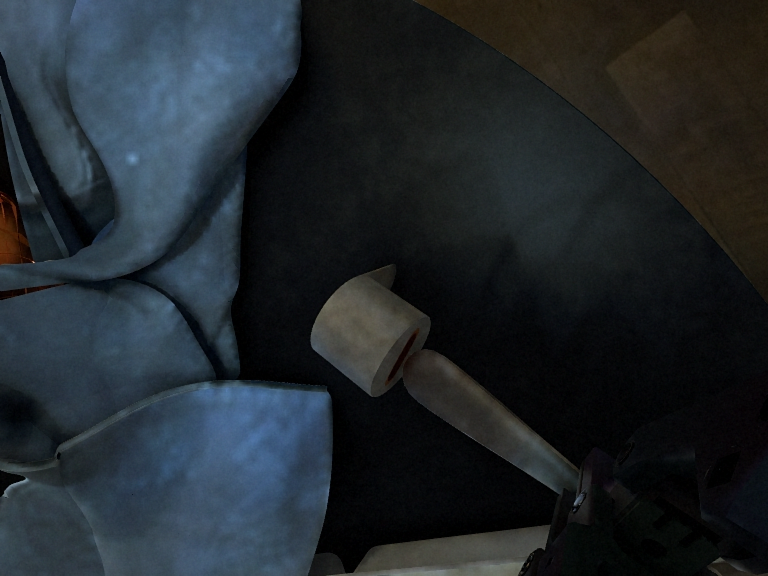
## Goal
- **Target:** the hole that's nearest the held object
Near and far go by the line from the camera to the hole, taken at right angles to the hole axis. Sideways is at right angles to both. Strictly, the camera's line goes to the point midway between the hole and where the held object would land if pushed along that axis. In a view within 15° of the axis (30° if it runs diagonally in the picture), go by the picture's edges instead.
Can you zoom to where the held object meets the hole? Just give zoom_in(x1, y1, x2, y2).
zoom_in(330, 280, 560, 510)
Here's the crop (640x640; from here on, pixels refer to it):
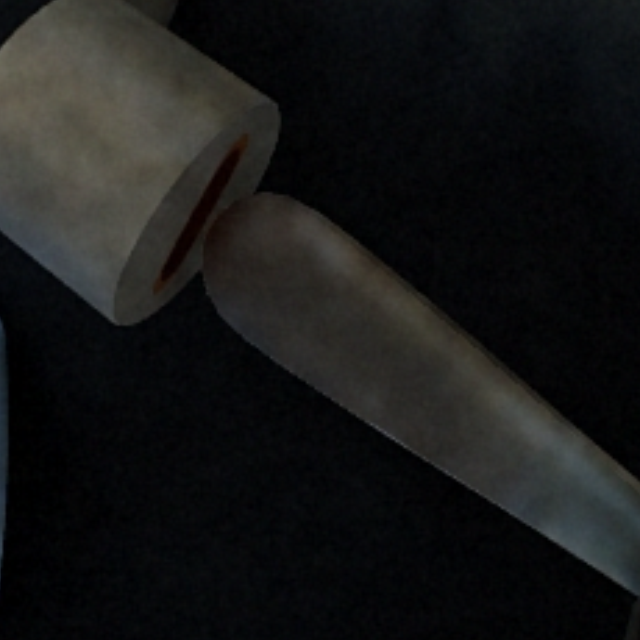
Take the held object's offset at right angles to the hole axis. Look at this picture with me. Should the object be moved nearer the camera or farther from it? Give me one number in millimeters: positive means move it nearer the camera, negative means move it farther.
+5 mm
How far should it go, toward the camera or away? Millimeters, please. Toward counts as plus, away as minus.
+5 mm
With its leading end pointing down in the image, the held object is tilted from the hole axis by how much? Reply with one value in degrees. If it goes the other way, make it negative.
-0.3
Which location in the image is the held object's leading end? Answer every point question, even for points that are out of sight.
(211, 224)
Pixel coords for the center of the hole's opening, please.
(200, 215)
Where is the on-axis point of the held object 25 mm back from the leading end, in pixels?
(358, 334)
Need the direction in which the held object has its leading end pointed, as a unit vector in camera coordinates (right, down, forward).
[-0.76, -0.52, 0.40]
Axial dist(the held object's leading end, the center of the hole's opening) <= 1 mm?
yes
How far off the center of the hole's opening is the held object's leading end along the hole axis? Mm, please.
1 mm
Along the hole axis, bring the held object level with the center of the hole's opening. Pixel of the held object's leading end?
(208, 221)
